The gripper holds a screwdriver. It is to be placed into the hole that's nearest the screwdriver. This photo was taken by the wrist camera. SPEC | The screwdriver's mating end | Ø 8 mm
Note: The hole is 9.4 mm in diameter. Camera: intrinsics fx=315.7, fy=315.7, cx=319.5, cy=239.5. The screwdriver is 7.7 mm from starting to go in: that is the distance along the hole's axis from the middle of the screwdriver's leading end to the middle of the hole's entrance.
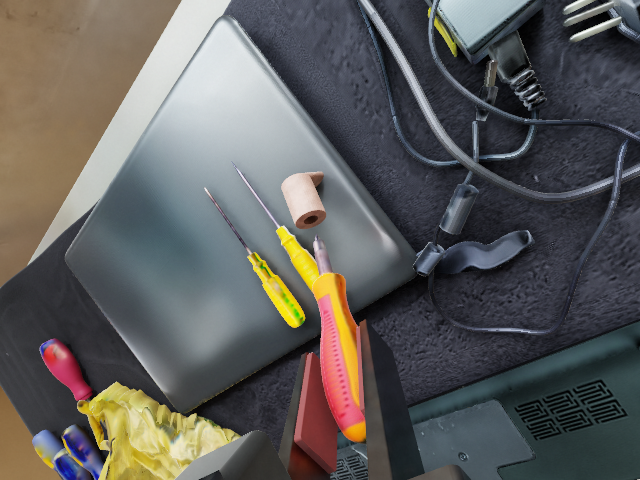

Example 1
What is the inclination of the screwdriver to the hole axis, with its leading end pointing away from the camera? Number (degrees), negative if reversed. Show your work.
If it were straight, the screwdriver would be seen about 64° from end-on
It's seen about 47° from end-on
Its tail end leans 64 - 47 = 17° toward the camera, so its leading end points away from the camera
Answer: 17
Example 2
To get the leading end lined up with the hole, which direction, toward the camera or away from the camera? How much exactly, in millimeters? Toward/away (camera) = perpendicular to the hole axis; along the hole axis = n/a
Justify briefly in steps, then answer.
Leading end at (316, 234), hole at (311, 219)
Gap along the axis ≈ 7.7 mm
Pushed straight in, it lands at (312, 224)
Its miss has a component of 4.4 px away from the camera
Scale that way ≈ 0.75 px/mm
Offset = 4.4 / 0.75 = 5.9 mm
Answer: toward, 5.9 mm
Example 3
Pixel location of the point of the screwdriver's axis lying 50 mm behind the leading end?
(333, 301)
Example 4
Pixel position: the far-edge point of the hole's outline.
(312, 223)
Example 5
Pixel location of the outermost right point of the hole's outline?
(318, 217)
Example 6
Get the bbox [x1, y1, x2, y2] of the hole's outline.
[303, 215, 318, 224]
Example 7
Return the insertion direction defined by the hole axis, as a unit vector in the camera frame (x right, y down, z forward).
[-0.34, -0.84, 0.42]
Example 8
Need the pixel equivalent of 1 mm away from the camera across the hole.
0.8
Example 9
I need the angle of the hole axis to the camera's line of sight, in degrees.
61 degrees
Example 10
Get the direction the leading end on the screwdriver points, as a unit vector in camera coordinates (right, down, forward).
[-0.18, -0.72, 0.67]
